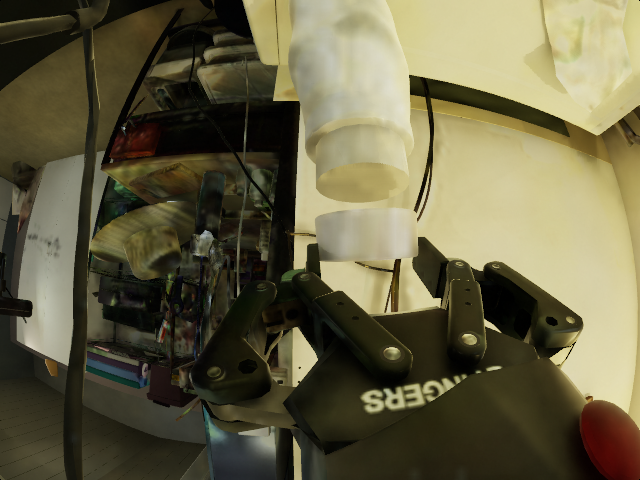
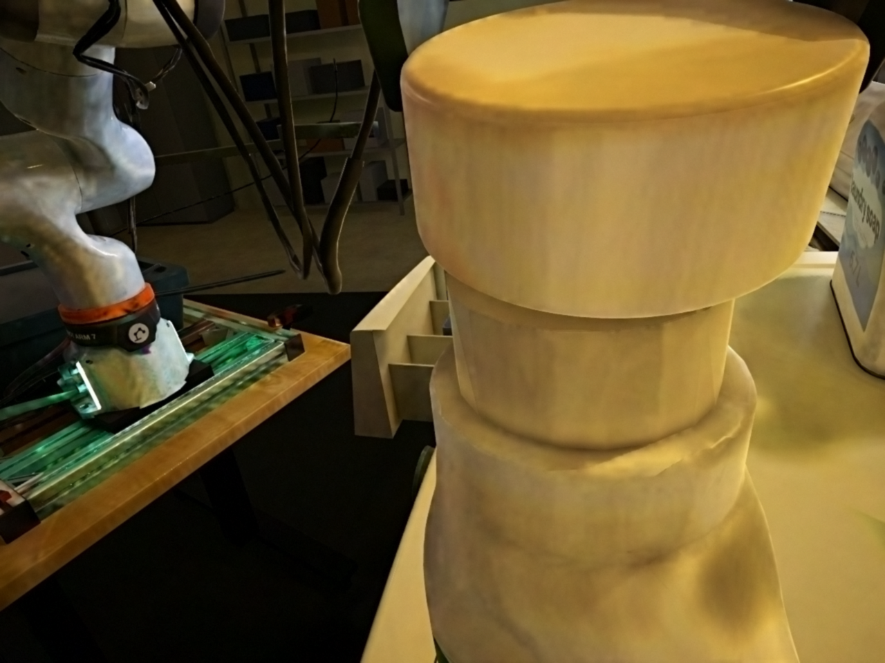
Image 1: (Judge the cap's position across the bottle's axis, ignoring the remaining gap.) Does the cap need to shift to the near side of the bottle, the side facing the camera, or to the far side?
near
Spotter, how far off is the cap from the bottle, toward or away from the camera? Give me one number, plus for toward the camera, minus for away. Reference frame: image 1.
-11.2 mm
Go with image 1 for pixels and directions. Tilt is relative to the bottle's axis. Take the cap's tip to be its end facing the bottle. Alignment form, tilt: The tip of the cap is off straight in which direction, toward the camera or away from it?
The tip is off straight by 12° toward the camera.
